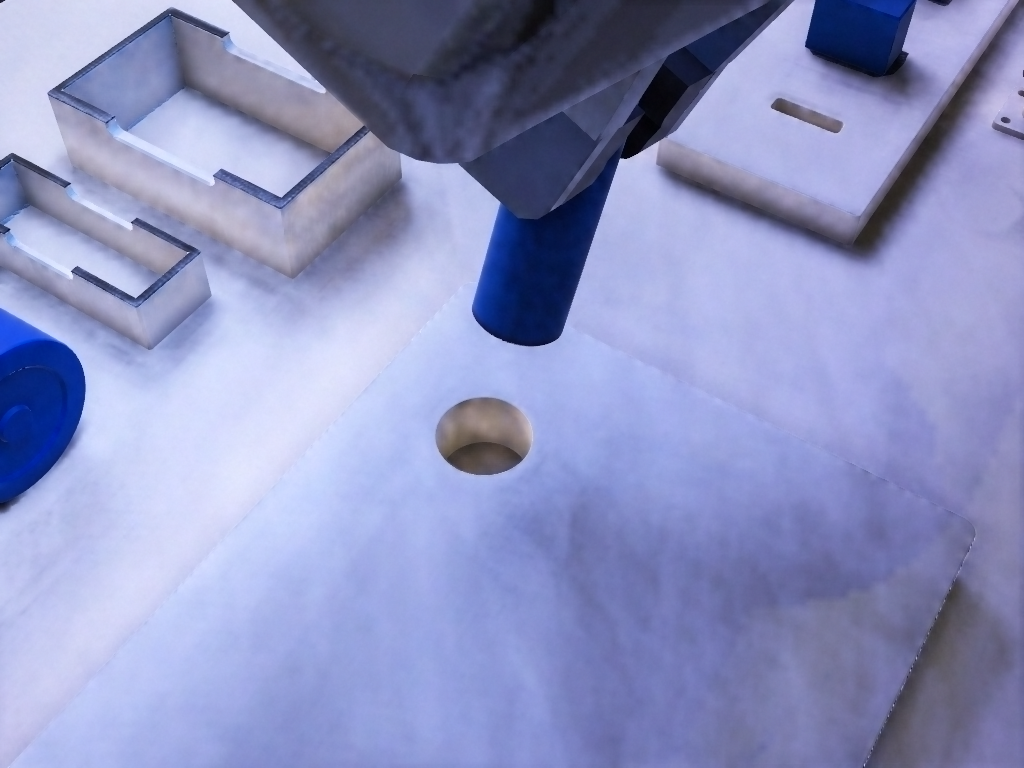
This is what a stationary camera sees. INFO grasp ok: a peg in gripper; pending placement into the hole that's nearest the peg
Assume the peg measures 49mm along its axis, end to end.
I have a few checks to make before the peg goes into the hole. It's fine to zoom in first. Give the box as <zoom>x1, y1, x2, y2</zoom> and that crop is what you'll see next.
<zoom>390, 140, 850, 600</zoom>
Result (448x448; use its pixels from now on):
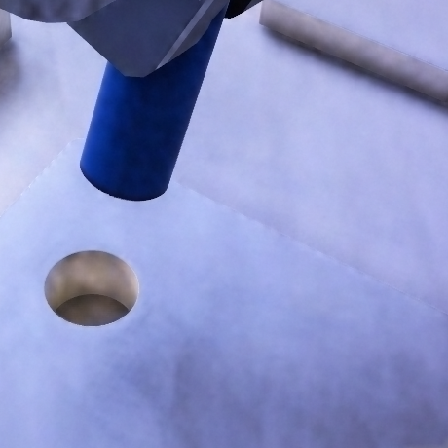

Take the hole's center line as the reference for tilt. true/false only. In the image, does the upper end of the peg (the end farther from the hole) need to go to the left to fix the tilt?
true

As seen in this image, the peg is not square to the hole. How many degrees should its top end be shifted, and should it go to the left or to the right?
13 degrees, to the left

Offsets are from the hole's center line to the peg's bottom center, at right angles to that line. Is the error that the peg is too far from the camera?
Yes

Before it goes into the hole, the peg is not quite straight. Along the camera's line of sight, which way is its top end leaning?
Away from the camera

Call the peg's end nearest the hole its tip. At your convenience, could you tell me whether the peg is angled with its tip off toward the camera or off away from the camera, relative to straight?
Toward
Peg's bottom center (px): [123, 174]
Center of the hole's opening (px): [91, 287]
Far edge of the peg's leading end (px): [121, 149]
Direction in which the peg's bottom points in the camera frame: [-0.24, 0.77, 0.59]
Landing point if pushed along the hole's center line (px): [121, 263]
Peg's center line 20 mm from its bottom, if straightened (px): [125, 89]
